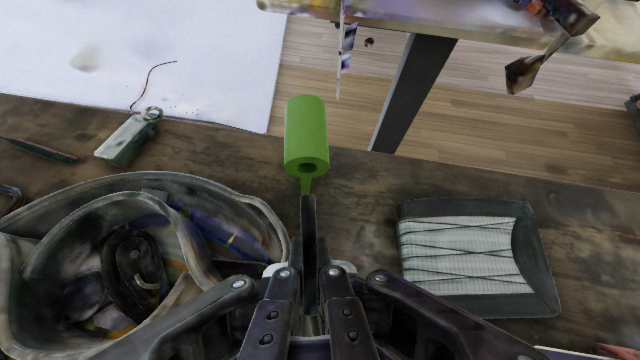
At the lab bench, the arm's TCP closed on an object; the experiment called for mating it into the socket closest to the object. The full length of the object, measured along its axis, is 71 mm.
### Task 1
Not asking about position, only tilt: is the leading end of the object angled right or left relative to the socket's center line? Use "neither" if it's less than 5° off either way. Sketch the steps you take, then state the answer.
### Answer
Leading end at (307, 194)
50 mm back along its center line: (309, 275)
If it were straight, that would be at (309, 275)
The difference has a component of 0.2 px right
At about 1.69 px/mm, that's 0.2 / 1.69 = 0.1 mm
Its tail end leans asin(0.1 / 50) = 0° that way
Answer: neither

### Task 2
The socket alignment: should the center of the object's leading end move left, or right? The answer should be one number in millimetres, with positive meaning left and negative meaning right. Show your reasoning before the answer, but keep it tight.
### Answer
Leading end at (307, 194), socket at (306, 168)
Gap along the axis ≈ 18.6 mm
Pushed straight in, it lands at (307, 170)
Its miss has a component of 0.0 px right
Scale that way ≈ 1.45 px/mm
Offset = 0.0 / 1.45 = 0.0 mm
Answer: 0.0

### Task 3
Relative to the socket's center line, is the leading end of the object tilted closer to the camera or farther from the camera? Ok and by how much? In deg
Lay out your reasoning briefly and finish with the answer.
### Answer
If it were straight, the object would be seen about 68° from end-on
It's seen about 78° from end-on
Its tail end leans 78 - 68 = 10° farther from the camera, so its leading end points closer to the camera
Answer: closer, 10°

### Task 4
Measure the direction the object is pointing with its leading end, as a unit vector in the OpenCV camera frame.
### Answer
[-0.04, -0.97, 0.26]

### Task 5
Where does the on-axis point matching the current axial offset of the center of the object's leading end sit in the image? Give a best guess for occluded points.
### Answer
(307, 193)
